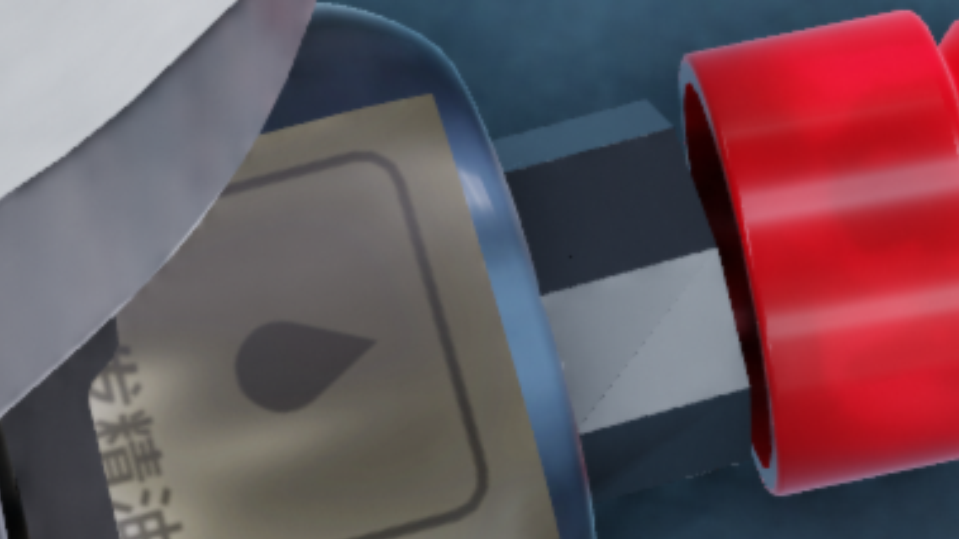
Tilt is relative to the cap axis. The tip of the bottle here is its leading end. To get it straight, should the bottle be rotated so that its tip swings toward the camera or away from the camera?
Toward the camera

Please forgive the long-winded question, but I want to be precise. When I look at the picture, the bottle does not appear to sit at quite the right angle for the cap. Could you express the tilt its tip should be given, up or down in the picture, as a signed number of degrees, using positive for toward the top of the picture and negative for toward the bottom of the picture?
-4°
